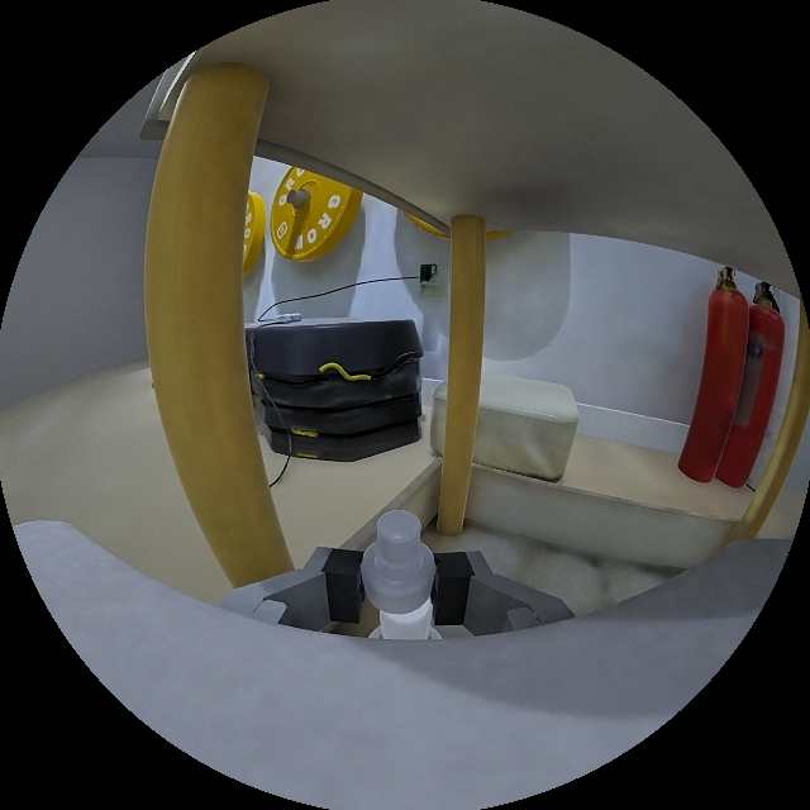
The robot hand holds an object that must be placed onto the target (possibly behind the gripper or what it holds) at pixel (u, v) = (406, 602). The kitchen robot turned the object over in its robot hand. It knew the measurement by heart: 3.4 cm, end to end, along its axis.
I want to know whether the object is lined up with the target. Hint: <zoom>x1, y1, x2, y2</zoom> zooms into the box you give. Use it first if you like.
<zoom>280, 480, 470, 670</zoom>
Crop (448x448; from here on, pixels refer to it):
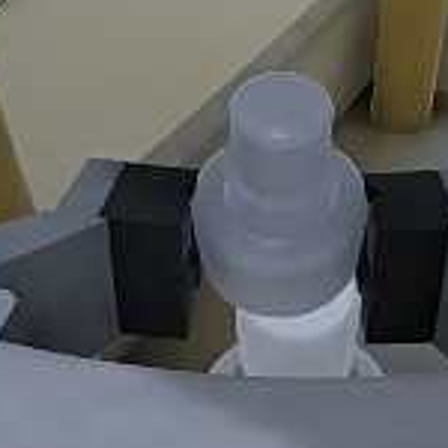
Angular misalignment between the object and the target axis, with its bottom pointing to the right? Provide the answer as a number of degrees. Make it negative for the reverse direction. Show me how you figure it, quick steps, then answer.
Bottom at x=279, y=248
30 mm back along its center line: x=280, y=126
If it were straight, that would be at x=277, y=97
The difference has a component of 4.3 px to the right
At about 9.31 px/mm, that's 4.3 / 9.31 = 0.5 mm
Its rear end leans asin(0.5 / 30) = 1° that way, so its bottom points to the left
Final answer: -1
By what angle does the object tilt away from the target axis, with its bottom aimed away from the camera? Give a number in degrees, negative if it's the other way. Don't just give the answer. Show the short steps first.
If it were straight, the object would be seen about 34° from end-on
It's seen about 26° from end-on
Its rear end leans 34 - 26 = 8° nearer to the camera, so its bottom points further from the camera
Final answer: +8
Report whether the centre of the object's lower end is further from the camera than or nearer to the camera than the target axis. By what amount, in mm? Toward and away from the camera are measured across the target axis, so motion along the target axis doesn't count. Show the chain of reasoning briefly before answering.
Bottom at x=279, y=248, target at x=298, y=289
Gap along the axis ≈ 3.8 mm
Pushed straight on, it lands at x=279, y=262
Its miss has a component of 27.2 px further from the camera
Scale that way ≈ 5.66 px/mm
Offset = 27.2 / 5.66 = 4.8 mm
Final answer: 4.8 mm further
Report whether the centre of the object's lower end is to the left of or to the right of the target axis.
Left
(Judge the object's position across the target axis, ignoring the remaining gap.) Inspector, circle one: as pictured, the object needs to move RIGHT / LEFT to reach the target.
Right
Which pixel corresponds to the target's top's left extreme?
x=237, y=288
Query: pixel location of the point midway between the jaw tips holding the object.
x=280, y=210
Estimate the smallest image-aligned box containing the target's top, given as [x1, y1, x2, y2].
[238, 244, 358, 338]
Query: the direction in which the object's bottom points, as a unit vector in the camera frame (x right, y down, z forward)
[-0.02, 0.89, 0.46]
